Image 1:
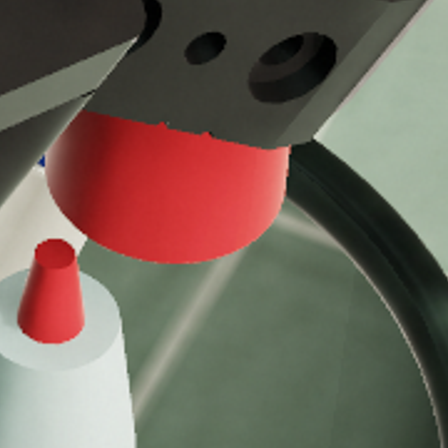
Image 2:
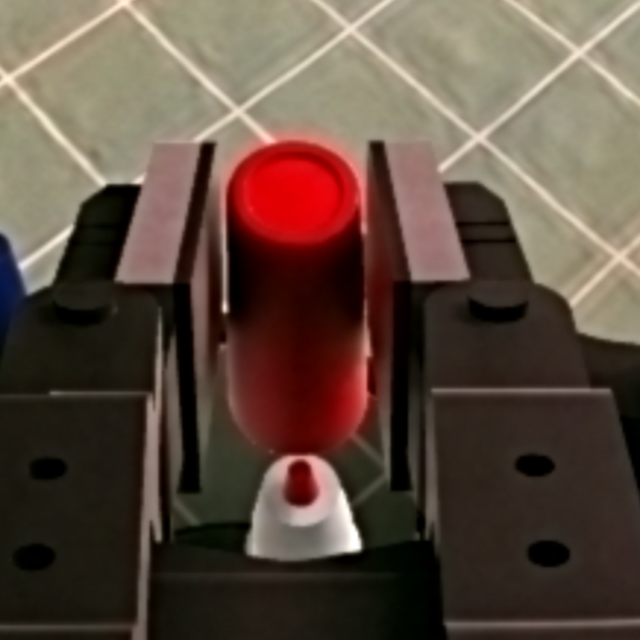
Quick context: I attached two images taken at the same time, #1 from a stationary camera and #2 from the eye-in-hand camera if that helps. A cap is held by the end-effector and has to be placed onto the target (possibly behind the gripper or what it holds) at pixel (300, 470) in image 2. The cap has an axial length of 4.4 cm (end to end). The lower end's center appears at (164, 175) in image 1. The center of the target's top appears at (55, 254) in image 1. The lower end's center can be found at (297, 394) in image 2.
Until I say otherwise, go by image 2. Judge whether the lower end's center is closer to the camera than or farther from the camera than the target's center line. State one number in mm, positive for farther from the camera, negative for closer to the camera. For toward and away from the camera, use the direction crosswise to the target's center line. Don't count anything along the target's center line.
8

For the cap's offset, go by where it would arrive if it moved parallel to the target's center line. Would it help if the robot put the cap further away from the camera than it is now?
No

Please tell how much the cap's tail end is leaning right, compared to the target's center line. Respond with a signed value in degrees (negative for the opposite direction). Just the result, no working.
0

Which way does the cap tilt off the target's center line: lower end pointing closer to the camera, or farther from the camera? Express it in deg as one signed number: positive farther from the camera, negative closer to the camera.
-3

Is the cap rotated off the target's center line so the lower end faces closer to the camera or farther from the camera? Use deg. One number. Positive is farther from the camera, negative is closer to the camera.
-3
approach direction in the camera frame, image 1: [-0.03, 0.66, 0.75]
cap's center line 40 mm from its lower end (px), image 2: (293, 214)
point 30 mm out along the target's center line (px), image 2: (296, 368)
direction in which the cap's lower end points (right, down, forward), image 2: [-0.02, 0.66, 0.75]
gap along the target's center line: 5 mm
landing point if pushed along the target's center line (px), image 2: (298, 410)
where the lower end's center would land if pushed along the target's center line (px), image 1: (160, 223)
